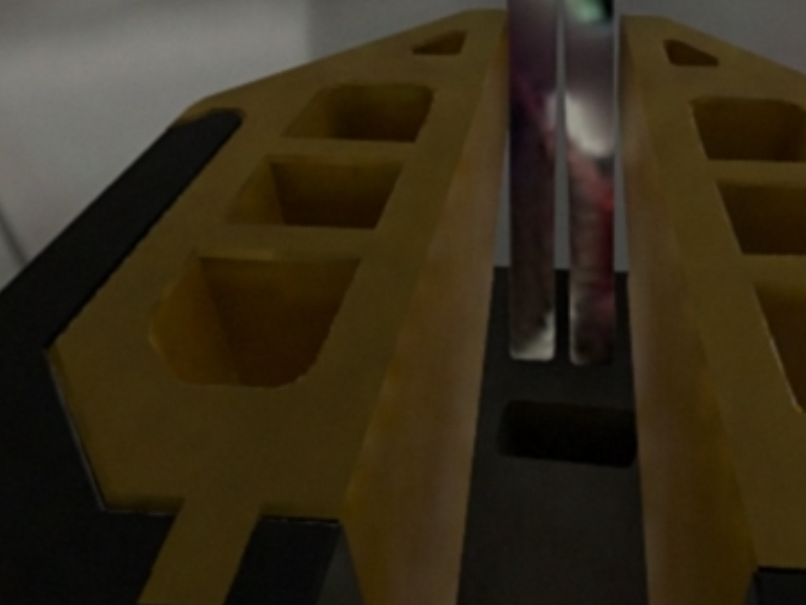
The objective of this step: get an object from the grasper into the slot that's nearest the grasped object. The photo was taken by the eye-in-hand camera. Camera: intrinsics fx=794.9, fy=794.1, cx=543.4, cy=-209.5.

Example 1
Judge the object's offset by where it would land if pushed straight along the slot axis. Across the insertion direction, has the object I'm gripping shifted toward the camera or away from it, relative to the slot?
It has shifted away from the camera.
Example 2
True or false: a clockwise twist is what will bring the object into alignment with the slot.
True
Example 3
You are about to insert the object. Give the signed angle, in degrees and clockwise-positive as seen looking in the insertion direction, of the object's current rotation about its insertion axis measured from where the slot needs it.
-9°
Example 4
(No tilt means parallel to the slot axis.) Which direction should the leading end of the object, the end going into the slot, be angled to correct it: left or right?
right
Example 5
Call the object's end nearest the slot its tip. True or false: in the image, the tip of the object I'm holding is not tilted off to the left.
False
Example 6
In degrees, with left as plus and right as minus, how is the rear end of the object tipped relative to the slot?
-8°
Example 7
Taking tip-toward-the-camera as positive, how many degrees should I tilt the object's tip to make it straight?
3 degrees
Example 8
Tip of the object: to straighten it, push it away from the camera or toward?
Toward
